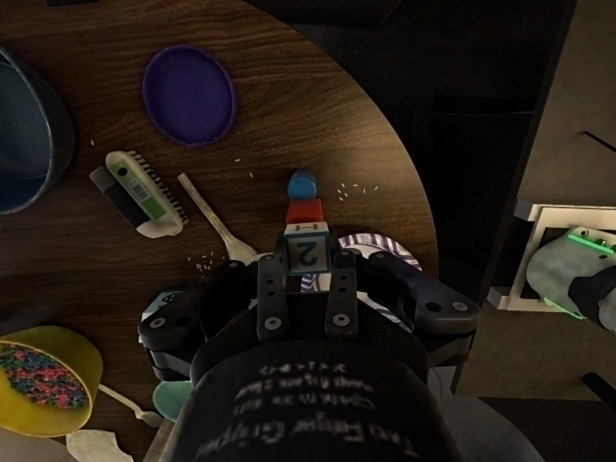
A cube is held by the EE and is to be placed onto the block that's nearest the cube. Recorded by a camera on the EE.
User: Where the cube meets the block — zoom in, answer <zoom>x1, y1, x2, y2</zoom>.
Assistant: <zoom>250, 190, 350, 290</zoom>
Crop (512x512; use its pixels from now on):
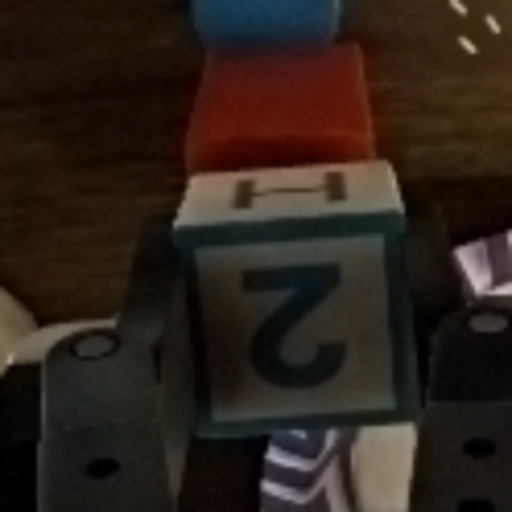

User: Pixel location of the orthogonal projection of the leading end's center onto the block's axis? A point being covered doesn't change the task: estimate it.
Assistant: (282,245)

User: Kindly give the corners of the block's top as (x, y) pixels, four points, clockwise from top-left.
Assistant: (182,139), (374,130), (380,304), (197,312)

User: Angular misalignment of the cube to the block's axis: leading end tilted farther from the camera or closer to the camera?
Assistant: farther

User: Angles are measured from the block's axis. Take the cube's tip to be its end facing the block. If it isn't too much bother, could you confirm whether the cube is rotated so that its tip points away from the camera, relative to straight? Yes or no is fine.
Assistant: Yes

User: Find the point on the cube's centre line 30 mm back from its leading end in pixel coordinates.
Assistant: (297,327)

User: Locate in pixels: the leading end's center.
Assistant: (298,261)

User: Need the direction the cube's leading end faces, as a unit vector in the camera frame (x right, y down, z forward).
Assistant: [0.00, -0.26, 0.97]

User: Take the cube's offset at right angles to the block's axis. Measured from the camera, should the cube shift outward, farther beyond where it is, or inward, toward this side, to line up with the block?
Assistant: Inward

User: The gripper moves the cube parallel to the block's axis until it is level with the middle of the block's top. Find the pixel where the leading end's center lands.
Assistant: (298,239)

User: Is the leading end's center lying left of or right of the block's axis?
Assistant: right

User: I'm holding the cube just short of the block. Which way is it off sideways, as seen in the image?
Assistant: Right.

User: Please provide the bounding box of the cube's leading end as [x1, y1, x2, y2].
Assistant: [189, 157, 403, 361]

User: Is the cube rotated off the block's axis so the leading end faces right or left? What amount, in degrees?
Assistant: 0°

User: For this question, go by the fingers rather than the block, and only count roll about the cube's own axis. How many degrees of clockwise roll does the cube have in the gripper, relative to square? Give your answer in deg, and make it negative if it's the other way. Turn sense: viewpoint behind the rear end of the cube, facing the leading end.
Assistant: -1

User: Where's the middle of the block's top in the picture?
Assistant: (283,223)

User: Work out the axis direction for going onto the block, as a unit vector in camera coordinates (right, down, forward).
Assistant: [0.00, -0.35, 0.94]
